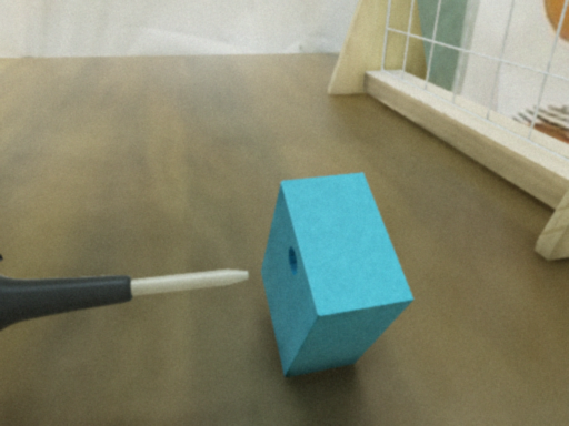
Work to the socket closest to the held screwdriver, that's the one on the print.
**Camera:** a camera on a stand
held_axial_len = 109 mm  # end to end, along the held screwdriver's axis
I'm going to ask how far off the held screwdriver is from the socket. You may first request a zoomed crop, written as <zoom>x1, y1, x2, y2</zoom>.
<zoom>180, 160, 370, 350</zoom>
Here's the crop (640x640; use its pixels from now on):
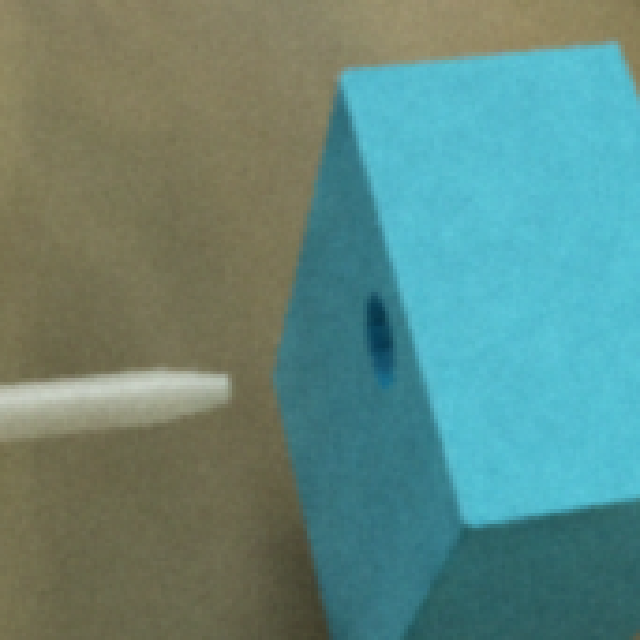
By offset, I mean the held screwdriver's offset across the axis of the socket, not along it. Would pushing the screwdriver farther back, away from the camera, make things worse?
Yes
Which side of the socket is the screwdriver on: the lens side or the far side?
the far side
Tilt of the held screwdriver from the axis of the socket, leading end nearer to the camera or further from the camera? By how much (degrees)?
5 degrees nearer
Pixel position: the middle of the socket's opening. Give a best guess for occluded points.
(379, 341)
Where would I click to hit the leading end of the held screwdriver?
(229, 388)
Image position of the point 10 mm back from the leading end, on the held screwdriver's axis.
(118, 400)
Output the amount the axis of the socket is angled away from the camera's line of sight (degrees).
76
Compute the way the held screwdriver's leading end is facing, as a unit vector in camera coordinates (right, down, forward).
[0.98, -0.09, 0.16]
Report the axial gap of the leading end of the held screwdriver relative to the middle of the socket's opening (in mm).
14
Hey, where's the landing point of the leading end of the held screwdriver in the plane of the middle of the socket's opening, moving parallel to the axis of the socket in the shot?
(377, 366)
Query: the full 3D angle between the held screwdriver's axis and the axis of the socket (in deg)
5
